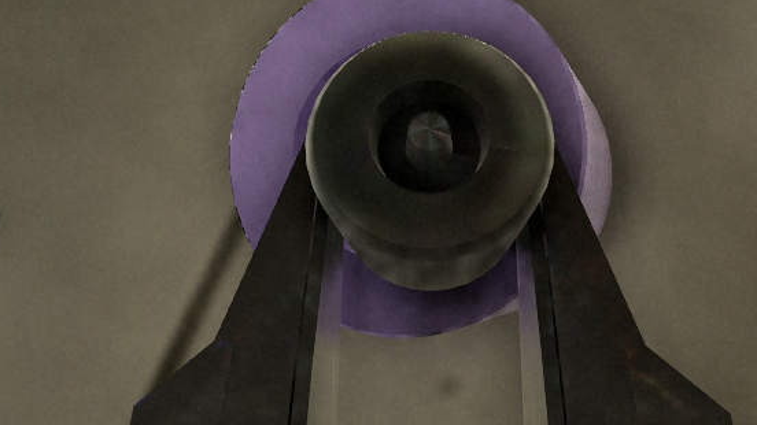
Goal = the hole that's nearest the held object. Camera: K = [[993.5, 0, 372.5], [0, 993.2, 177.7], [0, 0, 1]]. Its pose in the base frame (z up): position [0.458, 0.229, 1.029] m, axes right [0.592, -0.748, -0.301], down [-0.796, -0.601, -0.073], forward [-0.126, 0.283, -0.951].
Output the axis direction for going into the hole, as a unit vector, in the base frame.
[0.00, 0.00, -1.00]
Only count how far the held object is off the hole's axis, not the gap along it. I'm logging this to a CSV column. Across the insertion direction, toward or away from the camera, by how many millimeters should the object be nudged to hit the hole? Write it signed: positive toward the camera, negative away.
-5.8
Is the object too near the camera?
Yes
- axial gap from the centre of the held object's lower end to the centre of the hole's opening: 3.1 mm
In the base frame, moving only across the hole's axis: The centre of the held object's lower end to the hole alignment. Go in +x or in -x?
+x
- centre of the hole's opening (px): [396, 150]
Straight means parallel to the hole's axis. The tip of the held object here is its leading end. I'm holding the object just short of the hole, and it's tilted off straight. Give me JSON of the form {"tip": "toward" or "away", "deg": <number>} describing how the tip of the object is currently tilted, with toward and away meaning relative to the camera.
{"tip": "away", "deg": 9}
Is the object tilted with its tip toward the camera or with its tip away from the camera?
It's tilted 9° with its tip away from the camera.
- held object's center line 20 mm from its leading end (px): [428, 130]
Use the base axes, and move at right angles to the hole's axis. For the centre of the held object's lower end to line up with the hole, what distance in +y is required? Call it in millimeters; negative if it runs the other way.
7.1
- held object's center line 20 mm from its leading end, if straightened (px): [368, 194]
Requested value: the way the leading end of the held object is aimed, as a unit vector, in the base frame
[-0.35, 0.02, -0.94]
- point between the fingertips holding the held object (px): [428, 119]
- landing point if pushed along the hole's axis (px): [437, 207]
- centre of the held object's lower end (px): [429, 206]
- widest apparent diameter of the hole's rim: 223 px
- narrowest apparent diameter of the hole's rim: 212 px
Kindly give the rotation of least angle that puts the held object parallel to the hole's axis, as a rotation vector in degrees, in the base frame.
[-1, -20, 0]
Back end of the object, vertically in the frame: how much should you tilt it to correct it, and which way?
18°, down
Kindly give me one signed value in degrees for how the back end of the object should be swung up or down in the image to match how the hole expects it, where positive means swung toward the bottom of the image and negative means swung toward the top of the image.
+18°
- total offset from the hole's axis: 7.4 mm
